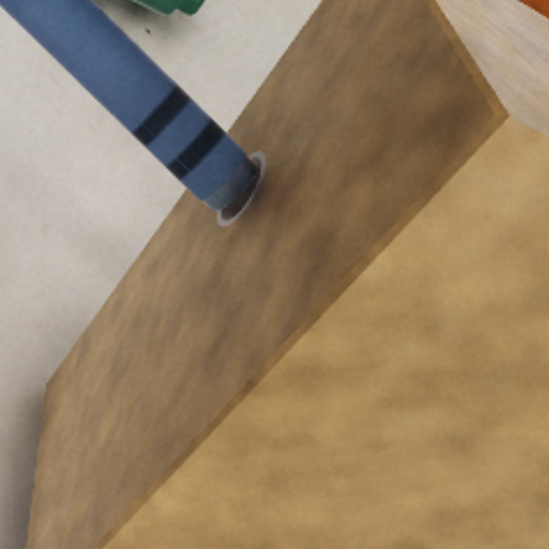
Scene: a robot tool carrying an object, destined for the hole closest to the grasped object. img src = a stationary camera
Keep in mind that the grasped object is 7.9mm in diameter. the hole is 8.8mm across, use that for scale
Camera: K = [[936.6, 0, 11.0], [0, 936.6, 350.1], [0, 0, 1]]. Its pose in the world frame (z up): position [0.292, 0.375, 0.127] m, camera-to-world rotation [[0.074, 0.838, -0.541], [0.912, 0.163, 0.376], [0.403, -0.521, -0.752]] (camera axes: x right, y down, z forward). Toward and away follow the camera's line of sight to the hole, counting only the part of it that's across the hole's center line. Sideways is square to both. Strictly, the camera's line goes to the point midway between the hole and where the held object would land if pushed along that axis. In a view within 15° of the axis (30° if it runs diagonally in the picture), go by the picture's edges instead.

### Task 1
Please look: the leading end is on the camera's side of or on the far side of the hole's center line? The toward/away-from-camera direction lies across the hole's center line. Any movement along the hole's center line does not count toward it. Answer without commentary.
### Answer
Camera's side
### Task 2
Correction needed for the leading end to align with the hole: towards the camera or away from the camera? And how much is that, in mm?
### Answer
4.2 mm away
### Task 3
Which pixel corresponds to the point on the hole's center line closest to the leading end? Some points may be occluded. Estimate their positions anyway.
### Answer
[229, 183]
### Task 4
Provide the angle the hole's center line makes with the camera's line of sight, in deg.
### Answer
70
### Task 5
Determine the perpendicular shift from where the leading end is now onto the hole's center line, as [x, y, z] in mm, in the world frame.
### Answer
[-3.6, 1.0, -2.1]
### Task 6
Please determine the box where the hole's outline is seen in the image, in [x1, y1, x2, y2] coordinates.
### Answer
[220, 157, 261, 220]
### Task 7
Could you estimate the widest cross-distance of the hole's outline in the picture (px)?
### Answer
72
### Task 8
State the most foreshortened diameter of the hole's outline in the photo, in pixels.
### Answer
24
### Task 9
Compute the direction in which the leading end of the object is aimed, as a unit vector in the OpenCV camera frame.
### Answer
[0.73, 0.68, 0.10]
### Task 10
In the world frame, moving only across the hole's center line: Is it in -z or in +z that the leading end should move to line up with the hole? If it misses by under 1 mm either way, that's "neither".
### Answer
-z
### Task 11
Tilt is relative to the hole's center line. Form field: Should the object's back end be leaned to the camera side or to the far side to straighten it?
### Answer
The back end should be leaned 11° to the camera side.
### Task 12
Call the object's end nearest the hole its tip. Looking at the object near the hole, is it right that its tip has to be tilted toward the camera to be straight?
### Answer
No
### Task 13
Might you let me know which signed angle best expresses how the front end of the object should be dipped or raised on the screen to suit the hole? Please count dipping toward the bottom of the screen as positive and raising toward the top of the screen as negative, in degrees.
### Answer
-17°
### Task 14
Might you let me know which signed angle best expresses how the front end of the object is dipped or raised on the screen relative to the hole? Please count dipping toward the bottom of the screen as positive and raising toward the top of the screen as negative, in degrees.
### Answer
+17°
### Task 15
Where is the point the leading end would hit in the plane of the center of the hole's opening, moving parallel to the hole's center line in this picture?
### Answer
[249, 197]
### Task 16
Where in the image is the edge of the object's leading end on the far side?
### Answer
[232, 190]
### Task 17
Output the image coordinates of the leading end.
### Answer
[237, 191]
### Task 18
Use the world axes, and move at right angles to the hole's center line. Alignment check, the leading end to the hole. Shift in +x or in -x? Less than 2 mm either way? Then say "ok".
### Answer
-x
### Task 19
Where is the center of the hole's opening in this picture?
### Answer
[240, 189]
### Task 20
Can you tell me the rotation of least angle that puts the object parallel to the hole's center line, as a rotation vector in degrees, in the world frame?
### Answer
[7, -2, 18]
